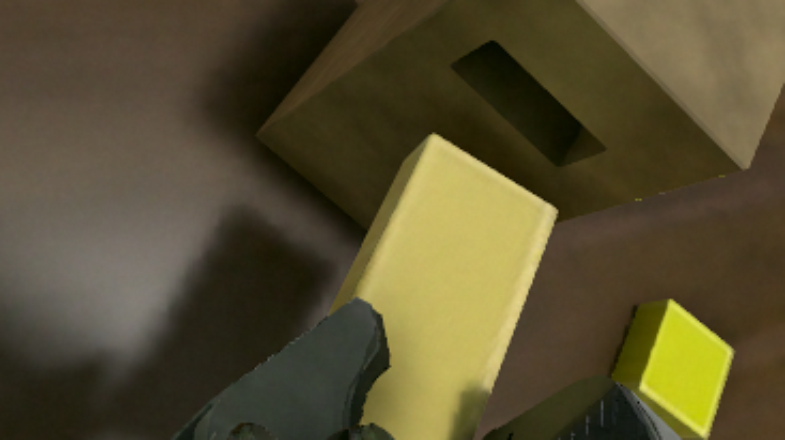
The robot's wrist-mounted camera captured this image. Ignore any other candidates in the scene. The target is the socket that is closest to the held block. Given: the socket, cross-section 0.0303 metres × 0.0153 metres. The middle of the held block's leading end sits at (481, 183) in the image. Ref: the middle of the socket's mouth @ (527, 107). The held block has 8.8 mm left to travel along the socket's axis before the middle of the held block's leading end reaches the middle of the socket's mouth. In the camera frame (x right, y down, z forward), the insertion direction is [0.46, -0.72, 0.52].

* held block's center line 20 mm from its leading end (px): (444, 267)
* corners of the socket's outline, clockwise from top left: (447, 65), (493, 38), (609, 150), (557, 168)
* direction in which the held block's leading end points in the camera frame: [0.36, -0.76, 0.54]
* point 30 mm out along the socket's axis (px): (452, 230)
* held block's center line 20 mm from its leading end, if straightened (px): (433, 262)
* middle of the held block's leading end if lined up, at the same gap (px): (507, 141)
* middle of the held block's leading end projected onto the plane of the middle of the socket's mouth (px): (500, 150)
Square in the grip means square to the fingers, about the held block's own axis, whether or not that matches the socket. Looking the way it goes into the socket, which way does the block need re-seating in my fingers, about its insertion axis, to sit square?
Clockwise
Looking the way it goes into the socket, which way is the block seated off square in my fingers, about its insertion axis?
Counterclockwise
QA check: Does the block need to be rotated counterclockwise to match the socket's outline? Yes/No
No
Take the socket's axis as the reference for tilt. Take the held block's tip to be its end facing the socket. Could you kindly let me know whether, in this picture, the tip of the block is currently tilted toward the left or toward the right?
The tip is tilted toward the left.
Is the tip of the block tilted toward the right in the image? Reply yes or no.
no
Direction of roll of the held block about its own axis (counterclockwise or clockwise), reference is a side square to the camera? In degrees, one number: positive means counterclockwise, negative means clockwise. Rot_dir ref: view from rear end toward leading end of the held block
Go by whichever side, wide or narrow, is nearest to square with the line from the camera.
-15
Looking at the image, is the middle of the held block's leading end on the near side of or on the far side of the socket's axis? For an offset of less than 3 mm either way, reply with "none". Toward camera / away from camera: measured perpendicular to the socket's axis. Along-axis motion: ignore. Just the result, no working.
far side
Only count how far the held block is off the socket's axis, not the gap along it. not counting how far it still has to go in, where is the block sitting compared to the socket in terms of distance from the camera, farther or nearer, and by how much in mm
farther, 18 mm
